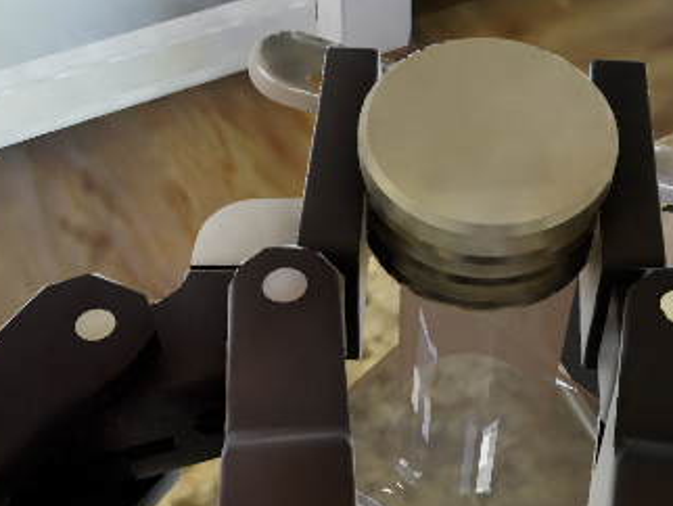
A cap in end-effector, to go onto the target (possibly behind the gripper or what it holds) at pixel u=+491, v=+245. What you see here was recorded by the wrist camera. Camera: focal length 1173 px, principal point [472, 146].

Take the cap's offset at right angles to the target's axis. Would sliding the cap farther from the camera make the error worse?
No
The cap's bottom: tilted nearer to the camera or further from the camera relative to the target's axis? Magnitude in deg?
5° further
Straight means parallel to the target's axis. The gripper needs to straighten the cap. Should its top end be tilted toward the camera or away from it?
away
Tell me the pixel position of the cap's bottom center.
[480, 210]
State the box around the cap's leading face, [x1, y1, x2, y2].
[361, 119, 600, 312]
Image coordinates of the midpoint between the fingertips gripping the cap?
[483, 107]
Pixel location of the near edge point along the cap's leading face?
[468, 312]
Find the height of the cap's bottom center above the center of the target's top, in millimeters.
11
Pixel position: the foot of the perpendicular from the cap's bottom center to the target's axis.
[498, 190]
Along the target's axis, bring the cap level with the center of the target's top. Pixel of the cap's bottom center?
[474, 265]
